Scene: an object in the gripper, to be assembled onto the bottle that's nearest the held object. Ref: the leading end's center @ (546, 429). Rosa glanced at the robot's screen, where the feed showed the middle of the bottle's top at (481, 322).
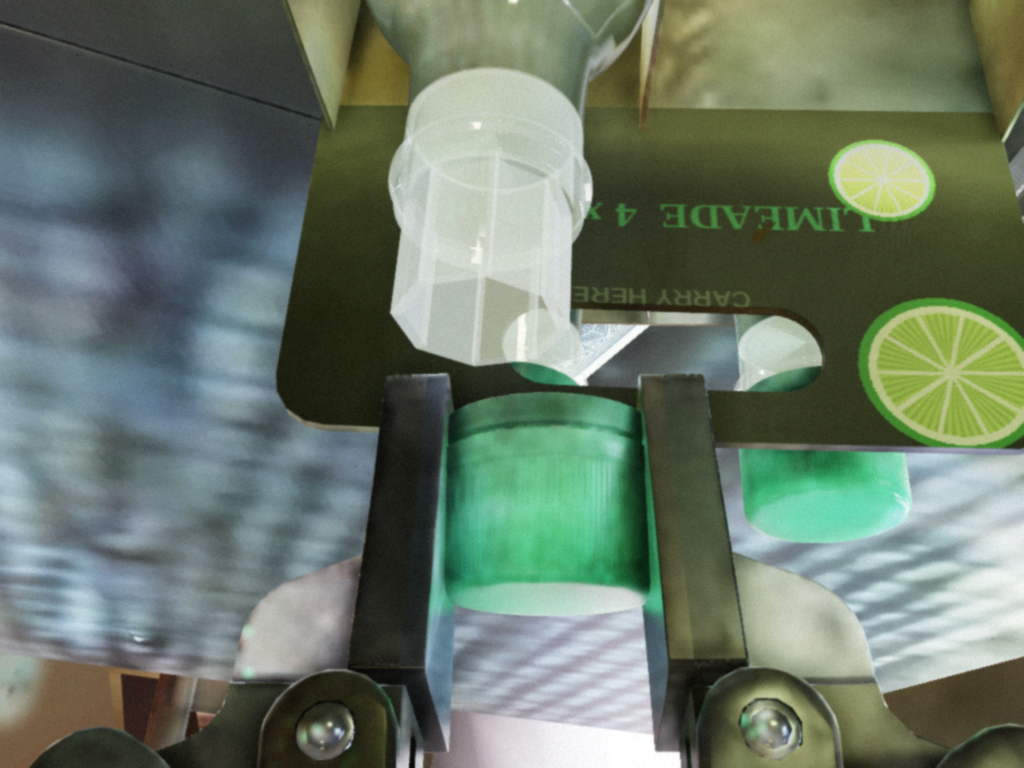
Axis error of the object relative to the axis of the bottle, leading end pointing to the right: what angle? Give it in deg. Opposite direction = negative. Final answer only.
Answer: -2
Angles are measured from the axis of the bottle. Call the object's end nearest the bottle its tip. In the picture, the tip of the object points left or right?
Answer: left
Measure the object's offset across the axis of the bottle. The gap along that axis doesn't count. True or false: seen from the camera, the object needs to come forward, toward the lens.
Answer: True
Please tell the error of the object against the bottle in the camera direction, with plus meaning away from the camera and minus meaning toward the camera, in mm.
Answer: +9.8 mm
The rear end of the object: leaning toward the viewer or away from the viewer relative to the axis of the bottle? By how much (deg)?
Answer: 7 deg away
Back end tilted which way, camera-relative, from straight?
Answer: Away from the camera.
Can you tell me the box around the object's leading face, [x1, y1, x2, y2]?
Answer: [442, 391, 650, 460]
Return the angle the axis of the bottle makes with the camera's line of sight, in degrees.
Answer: 57
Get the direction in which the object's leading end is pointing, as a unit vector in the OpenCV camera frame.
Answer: [0.01, -0.93, 0.37]
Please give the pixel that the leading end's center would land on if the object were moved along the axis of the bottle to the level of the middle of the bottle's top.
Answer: (548, 367)
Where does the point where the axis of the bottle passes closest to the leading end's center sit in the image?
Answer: (476, 386)
